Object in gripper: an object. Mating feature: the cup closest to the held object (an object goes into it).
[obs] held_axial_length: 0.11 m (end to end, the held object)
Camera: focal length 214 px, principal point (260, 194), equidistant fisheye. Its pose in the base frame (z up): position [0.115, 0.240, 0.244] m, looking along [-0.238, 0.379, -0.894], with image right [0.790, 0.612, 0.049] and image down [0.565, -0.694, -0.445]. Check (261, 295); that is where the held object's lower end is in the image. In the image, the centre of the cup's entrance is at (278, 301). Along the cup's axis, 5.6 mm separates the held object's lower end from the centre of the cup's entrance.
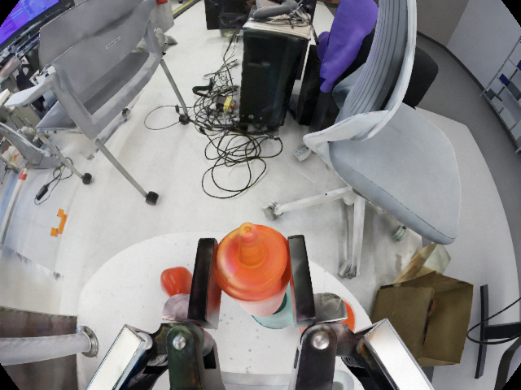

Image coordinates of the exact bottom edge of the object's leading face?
(261, 317)

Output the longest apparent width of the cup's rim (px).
57 px

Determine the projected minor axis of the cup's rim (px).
53 px

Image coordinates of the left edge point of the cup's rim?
(249, 301)

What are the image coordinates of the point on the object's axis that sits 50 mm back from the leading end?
(259, 286)

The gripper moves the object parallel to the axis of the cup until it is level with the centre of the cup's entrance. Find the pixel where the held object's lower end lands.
(260, 295)

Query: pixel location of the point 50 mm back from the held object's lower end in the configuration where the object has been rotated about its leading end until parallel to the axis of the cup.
(265, 296)

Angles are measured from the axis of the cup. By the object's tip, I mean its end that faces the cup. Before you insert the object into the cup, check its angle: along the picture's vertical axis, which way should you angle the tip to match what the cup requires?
Up

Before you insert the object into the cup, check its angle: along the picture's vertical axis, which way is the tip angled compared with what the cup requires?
Down

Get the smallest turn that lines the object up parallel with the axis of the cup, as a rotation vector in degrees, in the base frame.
[3, 7, 0]

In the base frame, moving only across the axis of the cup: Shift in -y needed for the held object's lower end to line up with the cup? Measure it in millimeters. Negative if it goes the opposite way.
-5

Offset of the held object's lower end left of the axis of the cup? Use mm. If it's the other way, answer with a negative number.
14

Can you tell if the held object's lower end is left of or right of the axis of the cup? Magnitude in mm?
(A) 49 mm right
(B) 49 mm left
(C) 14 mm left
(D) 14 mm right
C

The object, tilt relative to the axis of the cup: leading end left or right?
Right

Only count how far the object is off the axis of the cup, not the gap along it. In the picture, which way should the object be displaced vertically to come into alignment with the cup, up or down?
Down

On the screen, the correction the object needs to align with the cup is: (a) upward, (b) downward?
(b) downward

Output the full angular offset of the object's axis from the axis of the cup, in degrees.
8°
